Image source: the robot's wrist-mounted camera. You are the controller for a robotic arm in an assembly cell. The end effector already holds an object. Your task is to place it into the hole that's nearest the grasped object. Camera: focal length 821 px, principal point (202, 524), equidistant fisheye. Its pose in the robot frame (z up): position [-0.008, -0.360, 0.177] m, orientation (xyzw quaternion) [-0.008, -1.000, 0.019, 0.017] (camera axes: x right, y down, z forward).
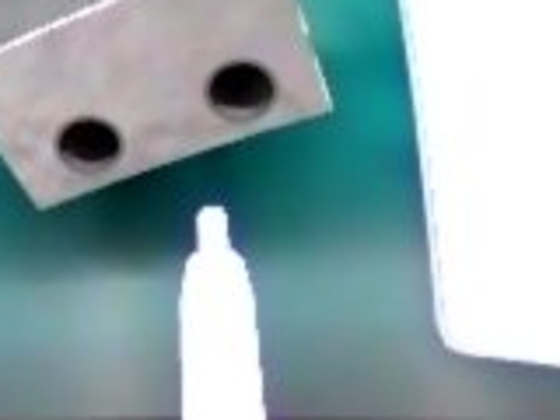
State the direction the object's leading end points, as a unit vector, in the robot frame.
[0.00, -0.89, -0.45]
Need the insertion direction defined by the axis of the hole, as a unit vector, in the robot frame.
[0.00, -0.88, -0.48]
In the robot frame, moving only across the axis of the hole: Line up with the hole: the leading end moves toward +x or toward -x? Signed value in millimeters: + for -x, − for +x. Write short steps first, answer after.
Move to the right ≈ 8.2 mm, along [-0.99, -0.06, 0.11]
Move further from the camera ≈ -5.3 mm, along [-0.12, 0.48, -0.87]
x: 8.2 × -0.99 + -5.3 × -0.12 = -7.5 mm
=> 7.5
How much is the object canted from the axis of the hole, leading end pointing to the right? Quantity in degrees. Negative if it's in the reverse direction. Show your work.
Leading end at (211, 217)
30 mm back along its center line: (218, 338)
If it were straight, that would be at (219, 333)
The difference has a component of 1.3 px to the left
At about 6.34 px/mm, that's 1.3 / 6.34 = 0.2 mm
Its rear end leans asin(0.2 / 30) = 0° that way
=> 0
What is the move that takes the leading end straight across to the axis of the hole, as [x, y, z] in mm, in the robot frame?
[-7.4, -3.0, 5.5]
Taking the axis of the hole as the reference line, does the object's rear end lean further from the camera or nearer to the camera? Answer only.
further
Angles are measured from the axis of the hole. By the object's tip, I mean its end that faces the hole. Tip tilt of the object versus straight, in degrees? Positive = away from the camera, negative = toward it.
-2°
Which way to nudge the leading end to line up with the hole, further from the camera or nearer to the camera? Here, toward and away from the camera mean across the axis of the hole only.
nearer
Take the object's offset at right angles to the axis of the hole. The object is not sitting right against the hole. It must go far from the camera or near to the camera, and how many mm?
Near to the camera, by 5.3 mm.
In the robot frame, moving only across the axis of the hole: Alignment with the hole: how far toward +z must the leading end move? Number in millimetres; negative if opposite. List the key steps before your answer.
Move to the right ≈ 8.2 mm, along [-0.99, -0.06, 0.11]
Move further from the camera ≈ -5.3 mm, along [-0.12, 0.48, -0.87]
z: 8.2 × 0.11 + -5.3 × -0.87 = 5.5 mm
=> 5.5
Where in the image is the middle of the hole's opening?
(241, 90)
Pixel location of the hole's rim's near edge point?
(238, 63)
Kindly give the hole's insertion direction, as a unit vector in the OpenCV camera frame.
[-0.03, -0.86, 0.51]
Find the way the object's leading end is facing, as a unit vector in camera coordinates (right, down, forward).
[-0.03, -0.88, 0.48]
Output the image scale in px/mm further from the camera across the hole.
4.0
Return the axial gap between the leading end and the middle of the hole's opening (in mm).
37.3 mm
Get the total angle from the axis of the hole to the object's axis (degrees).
2°
